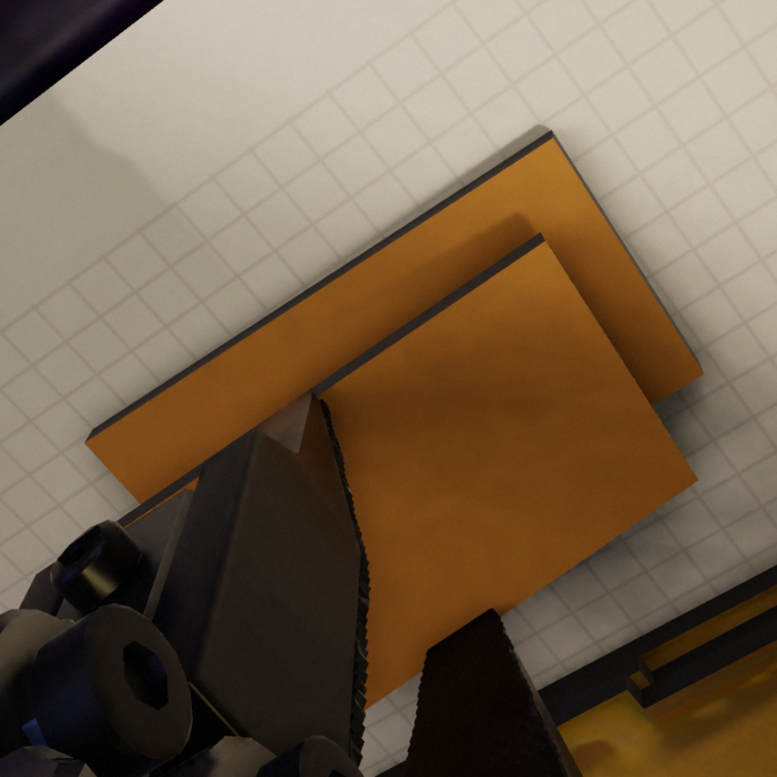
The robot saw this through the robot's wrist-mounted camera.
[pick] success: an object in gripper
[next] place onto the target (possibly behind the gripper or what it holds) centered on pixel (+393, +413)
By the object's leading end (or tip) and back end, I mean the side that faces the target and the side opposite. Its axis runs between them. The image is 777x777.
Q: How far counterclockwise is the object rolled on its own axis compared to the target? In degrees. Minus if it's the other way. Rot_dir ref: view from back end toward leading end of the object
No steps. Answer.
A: -1

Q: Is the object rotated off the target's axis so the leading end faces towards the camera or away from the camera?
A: away

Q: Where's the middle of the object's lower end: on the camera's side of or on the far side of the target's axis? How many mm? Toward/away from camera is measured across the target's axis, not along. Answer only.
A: far side, 8.8 mm

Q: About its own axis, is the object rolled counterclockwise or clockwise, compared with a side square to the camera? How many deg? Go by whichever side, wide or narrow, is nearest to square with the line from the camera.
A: counterclockwise, 32°

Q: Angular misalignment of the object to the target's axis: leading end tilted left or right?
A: left

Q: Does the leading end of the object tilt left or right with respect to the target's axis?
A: left
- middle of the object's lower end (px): [377, 523]
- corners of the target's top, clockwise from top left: [82, 441], [551, 136], [722, 383], [261, 645]
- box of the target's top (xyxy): [82, 136, 722, 645]
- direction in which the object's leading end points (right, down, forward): [-0.06, -0.25, 0.97]
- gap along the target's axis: 7.5 mm
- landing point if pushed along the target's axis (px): [383, 483]
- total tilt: 8°
